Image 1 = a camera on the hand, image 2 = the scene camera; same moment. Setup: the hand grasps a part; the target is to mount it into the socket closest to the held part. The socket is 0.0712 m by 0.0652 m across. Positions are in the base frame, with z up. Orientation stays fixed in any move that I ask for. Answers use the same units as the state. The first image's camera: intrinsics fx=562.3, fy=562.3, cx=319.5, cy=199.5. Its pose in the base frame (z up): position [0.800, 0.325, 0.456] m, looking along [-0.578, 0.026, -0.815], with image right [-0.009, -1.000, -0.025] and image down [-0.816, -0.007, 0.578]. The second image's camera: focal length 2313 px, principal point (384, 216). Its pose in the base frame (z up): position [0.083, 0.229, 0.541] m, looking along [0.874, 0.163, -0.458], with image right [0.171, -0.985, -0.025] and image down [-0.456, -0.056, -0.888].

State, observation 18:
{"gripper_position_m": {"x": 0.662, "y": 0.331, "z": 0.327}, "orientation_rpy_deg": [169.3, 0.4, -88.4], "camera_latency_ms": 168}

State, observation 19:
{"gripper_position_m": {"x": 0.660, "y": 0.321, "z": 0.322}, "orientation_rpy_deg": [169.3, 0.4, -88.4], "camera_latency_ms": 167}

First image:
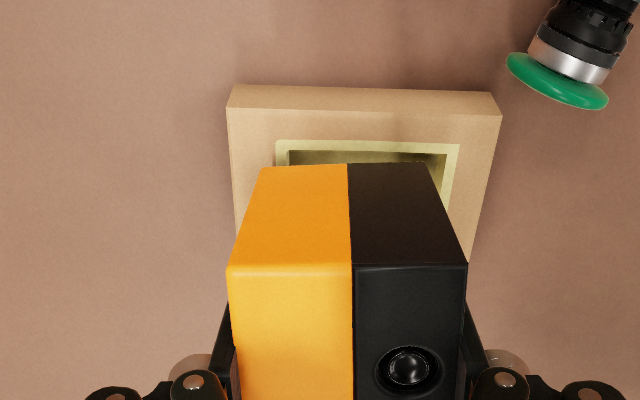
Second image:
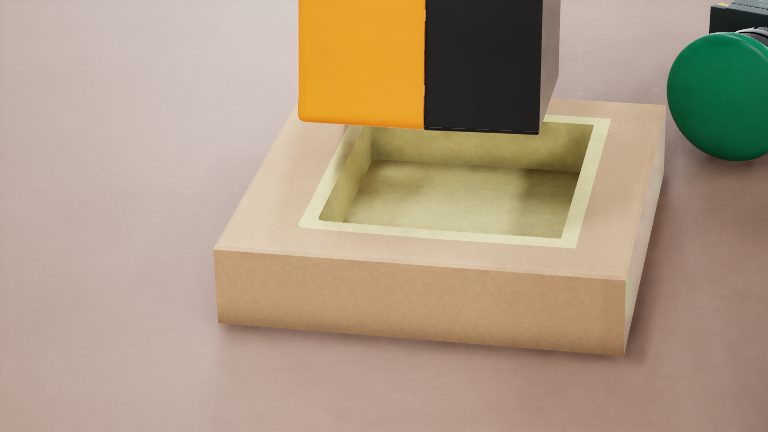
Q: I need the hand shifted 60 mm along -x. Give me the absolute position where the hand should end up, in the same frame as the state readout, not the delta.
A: {"x": 0.600, "y": 0.321, "z": 0.322}
